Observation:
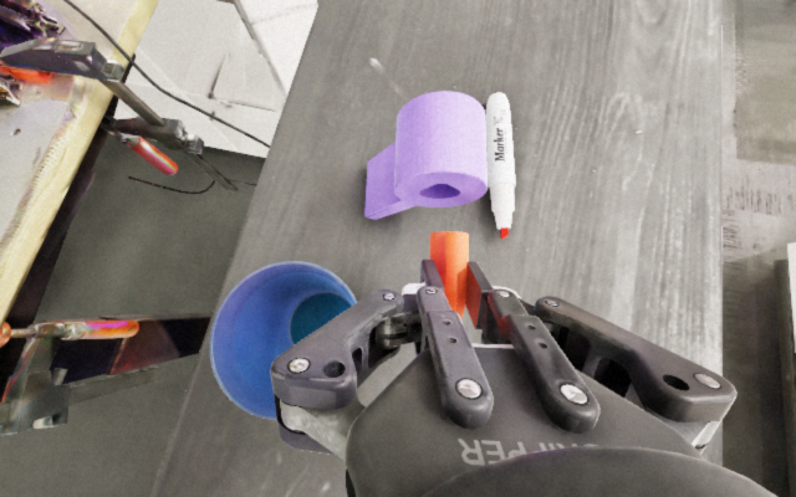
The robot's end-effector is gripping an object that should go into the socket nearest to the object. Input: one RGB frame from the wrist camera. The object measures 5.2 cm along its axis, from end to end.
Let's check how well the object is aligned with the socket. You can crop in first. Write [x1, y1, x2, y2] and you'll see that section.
[330, 140, 540, 350]
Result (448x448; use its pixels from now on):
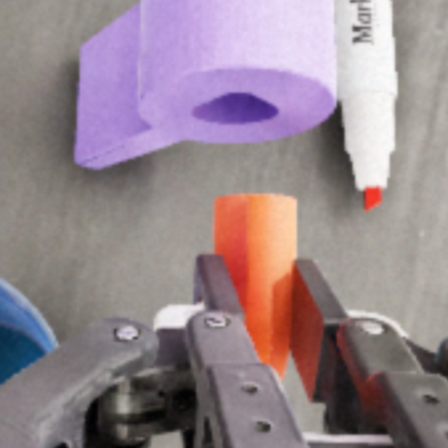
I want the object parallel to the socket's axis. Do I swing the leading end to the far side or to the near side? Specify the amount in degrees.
far side, 3.1°
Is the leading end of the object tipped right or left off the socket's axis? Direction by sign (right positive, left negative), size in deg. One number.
0.7
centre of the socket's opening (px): [234, 111]
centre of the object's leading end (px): [255, 199]
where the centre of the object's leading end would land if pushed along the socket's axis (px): [255, 109]
